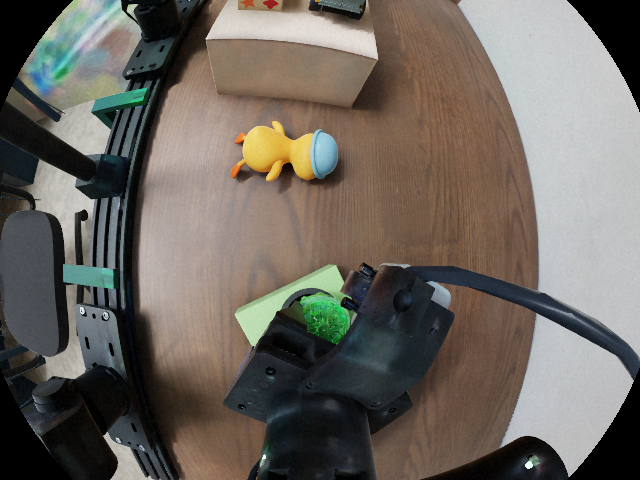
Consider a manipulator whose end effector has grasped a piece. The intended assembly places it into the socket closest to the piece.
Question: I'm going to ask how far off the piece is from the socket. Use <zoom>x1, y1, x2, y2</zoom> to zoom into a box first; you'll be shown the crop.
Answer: <zoom>260, 260, 360, 360</zoom>
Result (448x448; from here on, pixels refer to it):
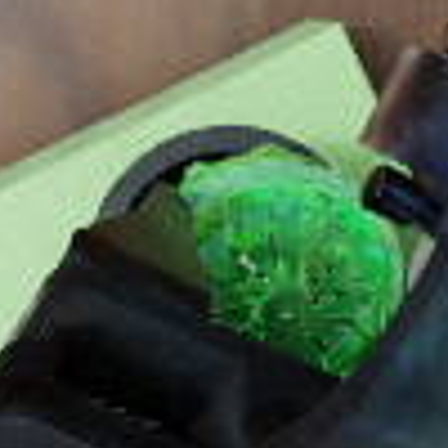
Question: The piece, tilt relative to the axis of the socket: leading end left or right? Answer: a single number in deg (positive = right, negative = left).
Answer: +3.2
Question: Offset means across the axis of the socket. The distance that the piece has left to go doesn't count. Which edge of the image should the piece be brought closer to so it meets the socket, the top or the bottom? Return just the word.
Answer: bottom
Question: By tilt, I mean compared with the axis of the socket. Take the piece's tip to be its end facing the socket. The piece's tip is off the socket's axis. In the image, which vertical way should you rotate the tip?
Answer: Down
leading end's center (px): (259, 255)
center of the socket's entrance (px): (228, 263)
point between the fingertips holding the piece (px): (266, 263)
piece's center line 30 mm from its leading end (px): (283, 306)
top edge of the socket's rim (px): (228, 150)
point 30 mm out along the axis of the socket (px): (255, 300)
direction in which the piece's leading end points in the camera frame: [-0.16, 0.00, 0.99]
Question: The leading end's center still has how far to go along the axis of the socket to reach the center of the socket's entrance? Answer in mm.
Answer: Hard to tell from this far: roughly 11 to 36 mm. A closer look would help.
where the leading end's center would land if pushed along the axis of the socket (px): (244, 238)
